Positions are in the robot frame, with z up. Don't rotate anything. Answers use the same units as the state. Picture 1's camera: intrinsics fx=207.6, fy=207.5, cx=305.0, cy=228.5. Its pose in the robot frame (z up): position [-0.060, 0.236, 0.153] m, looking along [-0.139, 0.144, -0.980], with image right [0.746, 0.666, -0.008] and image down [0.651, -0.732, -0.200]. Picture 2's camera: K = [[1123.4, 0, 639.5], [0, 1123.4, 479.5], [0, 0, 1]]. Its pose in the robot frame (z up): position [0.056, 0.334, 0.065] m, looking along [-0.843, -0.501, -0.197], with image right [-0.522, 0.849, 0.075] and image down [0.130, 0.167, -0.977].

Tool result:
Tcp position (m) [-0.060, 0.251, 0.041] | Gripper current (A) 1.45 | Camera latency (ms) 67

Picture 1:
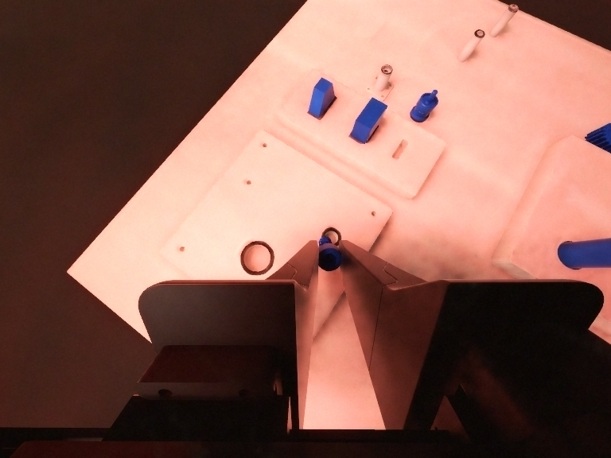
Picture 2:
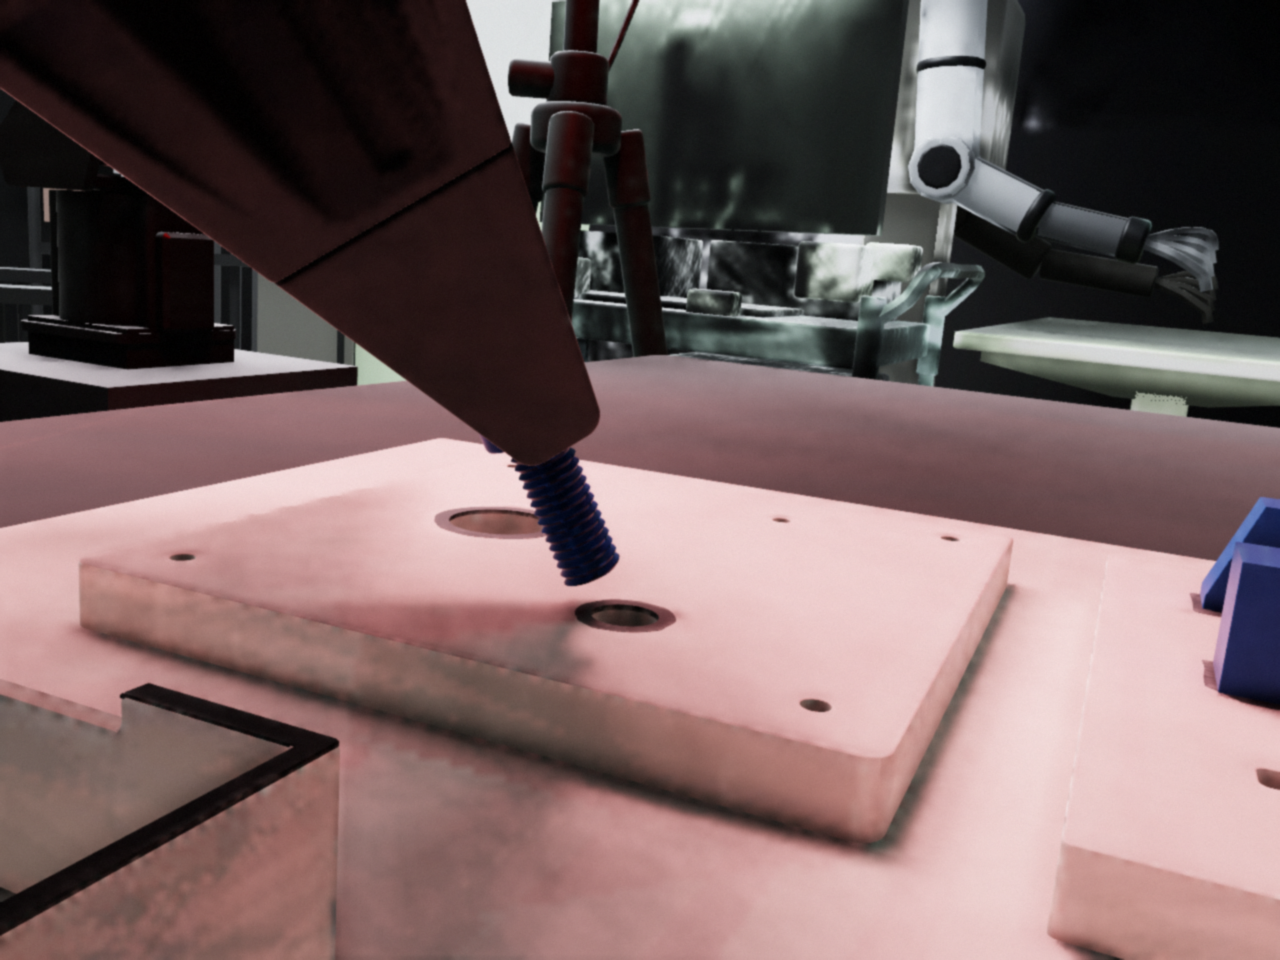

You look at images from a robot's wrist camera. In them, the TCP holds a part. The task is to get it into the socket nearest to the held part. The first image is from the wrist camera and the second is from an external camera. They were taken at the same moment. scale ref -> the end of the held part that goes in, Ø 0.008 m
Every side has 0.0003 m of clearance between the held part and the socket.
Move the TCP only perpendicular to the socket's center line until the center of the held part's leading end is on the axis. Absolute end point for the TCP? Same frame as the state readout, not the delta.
[-0.059, 0.257, 0.041]
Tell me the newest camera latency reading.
67 ms
